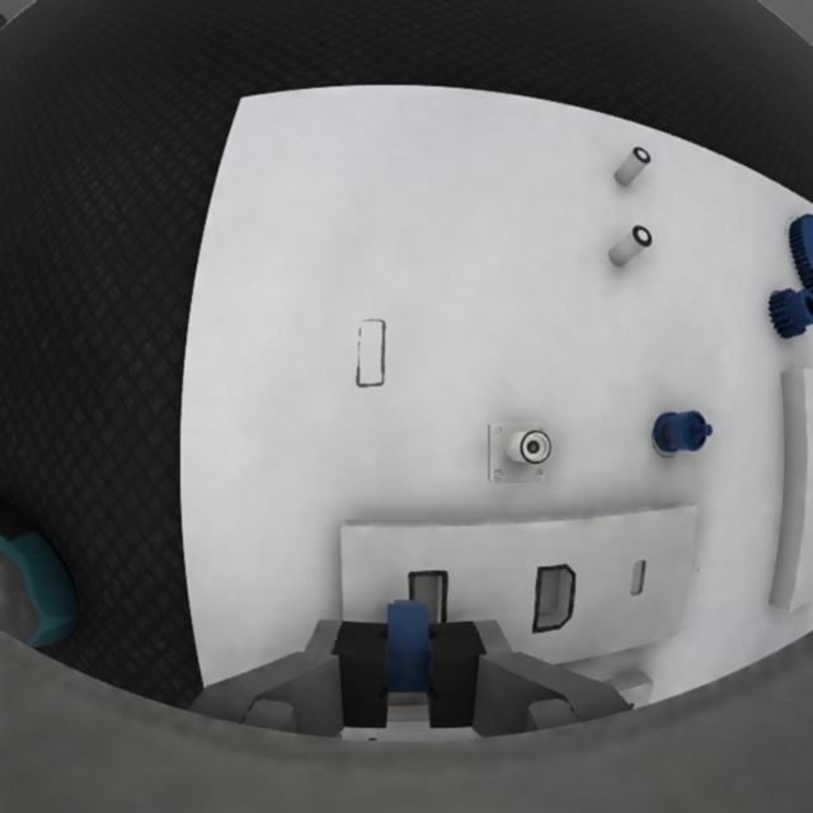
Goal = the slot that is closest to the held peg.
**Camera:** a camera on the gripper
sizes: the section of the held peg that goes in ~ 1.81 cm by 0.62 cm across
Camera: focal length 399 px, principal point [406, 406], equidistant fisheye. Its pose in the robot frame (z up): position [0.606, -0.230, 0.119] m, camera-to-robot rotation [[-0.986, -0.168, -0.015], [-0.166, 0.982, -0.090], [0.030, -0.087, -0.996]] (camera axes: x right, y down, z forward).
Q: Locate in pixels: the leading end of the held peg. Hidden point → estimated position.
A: [406, 632]
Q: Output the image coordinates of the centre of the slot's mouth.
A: [428, 607]
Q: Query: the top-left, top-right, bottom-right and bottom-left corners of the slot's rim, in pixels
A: [414, 576], [442, 575], [440, 637], [413, 638]
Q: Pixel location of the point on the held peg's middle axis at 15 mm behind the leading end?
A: [407, 653]
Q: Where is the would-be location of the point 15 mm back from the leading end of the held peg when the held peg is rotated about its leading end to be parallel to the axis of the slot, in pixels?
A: [408, 662]
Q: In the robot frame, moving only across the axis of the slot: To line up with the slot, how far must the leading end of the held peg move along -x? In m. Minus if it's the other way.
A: +0.0056
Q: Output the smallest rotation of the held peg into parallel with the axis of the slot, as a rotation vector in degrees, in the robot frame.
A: [-8, -2, 0]
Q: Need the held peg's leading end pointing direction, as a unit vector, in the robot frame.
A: [-0.03, 0.14, -0.99]
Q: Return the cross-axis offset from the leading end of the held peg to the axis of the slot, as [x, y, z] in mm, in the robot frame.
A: [-5.6, -4.1, 0.0]
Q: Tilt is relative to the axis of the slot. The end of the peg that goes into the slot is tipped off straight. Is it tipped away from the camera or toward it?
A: away
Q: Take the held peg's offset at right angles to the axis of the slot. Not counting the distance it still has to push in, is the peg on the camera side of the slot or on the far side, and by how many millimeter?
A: On the far side, 2.4 mm.
